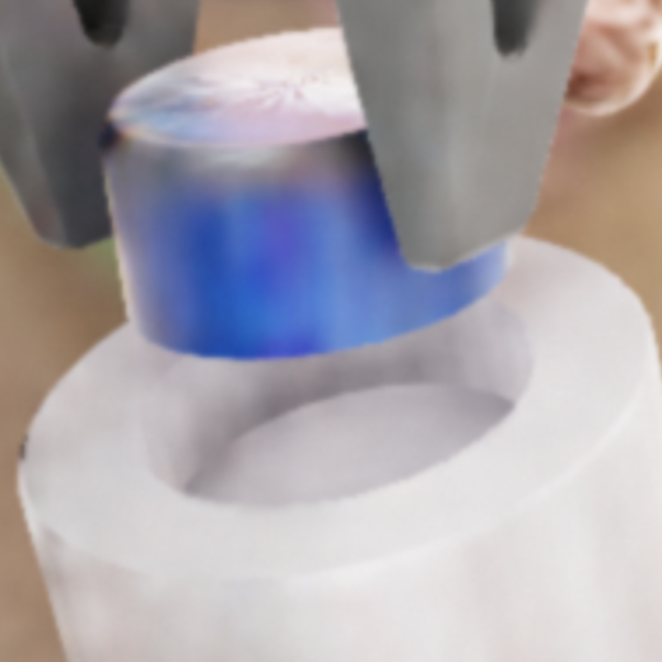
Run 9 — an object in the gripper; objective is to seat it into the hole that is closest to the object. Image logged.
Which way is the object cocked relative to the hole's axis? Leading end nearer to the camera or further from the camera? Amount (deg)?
7° nearer
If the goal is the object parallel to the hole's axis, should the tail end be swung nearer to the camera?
yes
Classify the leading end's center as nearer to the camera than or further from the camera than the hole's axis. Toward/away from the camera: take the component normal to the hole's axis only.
further
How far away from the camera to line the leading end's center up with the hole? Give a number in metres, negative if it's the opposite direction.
-0.006
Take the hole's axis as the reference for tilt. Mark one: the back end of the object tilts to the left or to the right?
right
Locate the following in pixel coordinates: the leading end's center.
[321, 279]
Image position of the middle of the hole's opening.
[335, 388]
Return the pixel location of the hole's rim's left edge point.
[134, 441]
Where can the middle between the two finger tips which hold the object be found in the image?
[283, 246]
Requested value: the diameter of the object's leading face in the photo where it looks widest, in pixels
389
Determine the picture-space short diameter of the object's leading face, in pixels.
139
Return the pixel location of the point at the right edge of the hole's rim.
[533, 337]
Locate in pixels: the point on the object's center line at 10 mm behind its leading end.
[302, 159]
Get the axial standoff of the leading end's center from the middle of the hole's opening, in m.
0.006
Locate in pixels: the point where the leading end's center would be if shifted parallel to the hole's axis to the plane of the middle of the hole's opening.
[338, 348]
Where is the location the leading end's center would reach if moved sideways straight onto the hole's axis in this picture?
[318, 318]
